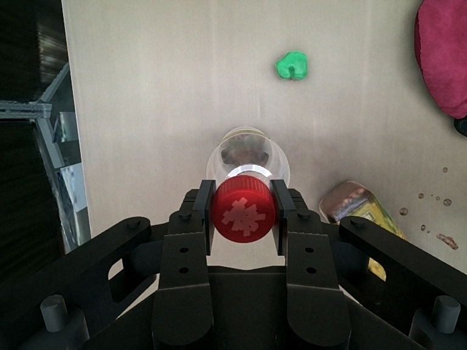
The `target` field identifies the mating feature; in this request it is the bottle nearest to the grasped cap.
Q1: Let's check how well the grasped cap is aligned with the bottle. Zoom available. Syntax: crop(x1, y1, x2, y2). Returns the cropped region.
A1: crop(170, 140, 290, 260)
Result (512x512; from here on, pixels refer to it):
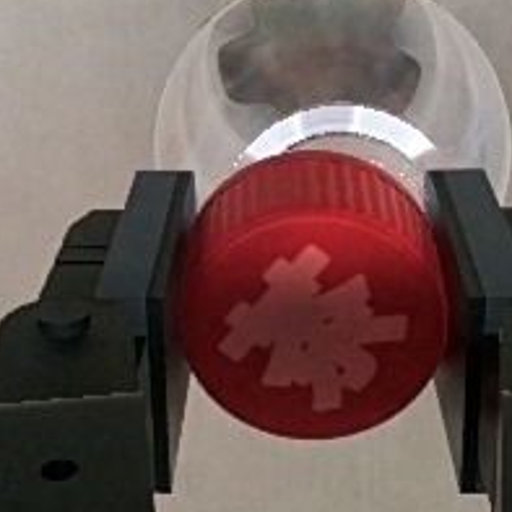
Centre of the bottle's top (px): (344, 254)
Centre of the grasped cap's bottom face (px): (310, 264)
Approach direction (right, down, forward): [0.03, -0.19, 0.98]
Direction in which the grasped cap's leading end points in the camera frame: [0.01, -0.37, 0.93]
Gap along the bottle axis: 4.6 mm
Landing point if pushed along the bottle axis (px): (310, 253)
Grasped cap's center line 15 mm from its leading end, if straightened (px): (310, 304)
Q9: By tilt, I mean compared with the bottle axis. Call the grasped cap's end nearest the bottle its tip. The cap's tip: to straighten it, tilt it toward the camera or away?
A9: Away, by 11°.
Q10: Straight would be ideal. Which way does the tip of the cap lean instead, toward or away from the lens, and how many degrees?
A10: Toward the lens, 11°
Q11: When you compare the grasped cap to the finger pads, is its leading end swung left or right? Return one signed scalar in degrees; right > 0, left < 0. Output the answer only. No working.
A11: 0
